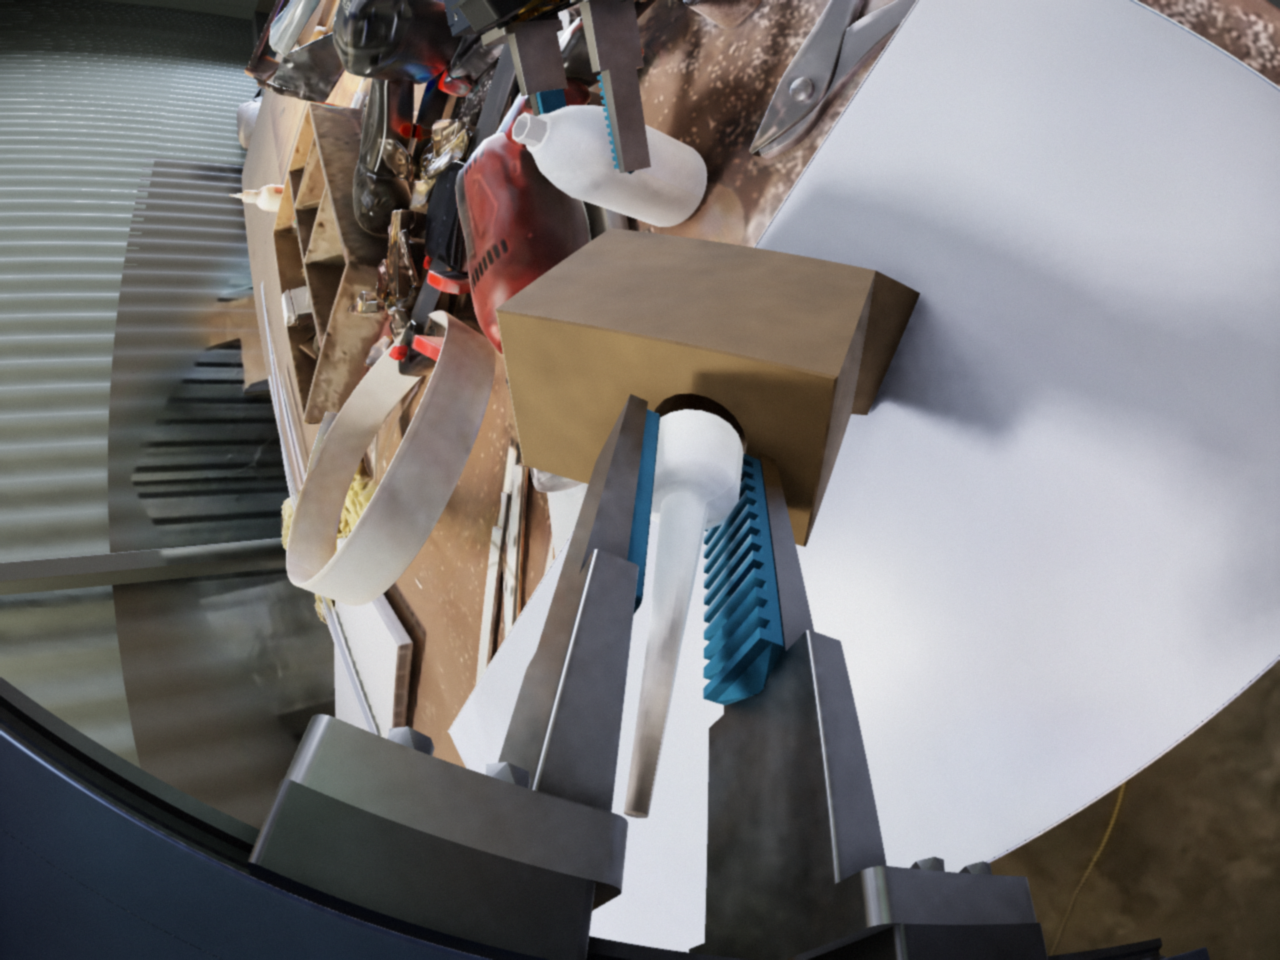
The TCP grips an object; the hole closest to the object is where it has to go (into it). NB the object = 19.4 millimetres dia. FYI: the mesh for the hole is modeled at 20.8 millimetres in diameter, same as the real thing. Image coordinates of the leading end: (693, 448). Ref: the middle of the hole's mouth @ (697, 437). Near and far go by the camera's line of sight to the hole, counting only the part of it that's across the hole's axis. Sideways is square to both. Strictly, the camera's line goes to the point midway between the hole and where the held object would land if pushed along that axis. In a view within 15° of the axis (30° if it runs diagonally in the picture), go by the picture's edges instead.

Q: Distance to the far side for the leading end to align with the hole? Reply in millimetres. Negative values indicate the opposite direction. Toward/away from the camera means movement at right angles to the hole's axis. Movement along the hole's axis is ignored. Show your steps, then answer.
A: Leading end at (693, 448), hole at (697, 437)
Gap along the axis ≈ 7.3 mm
Pushed straight in, it lands at (706, 427)
Its miss has a component of 13.2 px to the near side
Scale that way ≈ 3.7 px/mm
Offset = 13.2 / 3.7 = 3.6 mm
So: 3.6
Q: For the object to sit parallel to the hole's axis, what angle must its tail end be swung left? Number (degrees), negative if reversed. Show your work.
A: Leading end at (693, 448)
50 mm back along its center line: (658, 679)
If it were straight, that would be at (566, 647)
The difference has a component of 94.5 px right
At about 6.93 px/mm, that's 94.5 / 6.93 = 13.6 mm
Its tail end leans asin(13.6 / 50) = 16° that way, so its leading end points left
So: 16
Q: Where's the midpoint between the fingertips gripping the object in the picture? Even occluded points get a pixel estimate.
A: (685, 462)
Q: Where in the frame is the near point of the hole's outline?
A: (719, 403)
